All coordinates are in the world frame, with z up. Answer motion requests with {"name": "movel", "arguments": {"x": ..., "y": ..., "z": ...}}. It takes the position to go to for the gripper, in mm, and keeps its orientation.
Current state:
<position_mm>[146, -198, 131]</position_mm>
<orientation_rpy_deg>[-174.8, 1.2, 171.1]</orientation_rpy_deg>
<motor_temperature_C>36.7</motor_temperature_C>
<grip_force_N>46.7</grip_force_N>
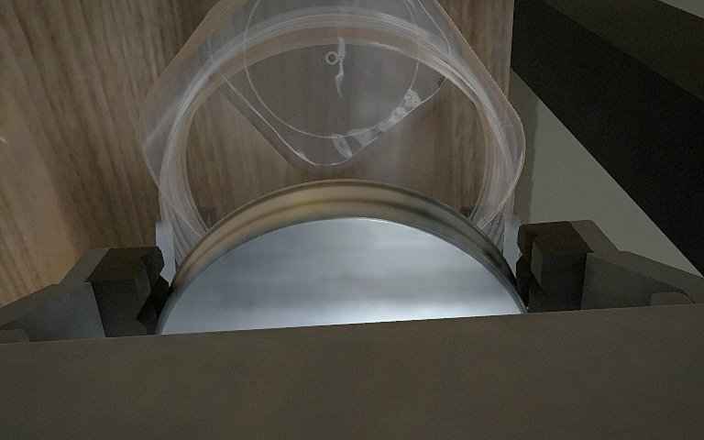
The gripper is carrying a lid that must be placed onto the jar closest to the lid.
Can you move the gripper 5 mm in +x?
{"name": "movel", "arguments": {"x": 151, "y": -198, "z": 131}}
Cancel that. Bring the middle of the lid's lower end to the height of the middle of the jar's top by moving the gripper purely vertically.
{"name": "movel", "arguments": {"x": 146, "y": -198, "z": 126}}
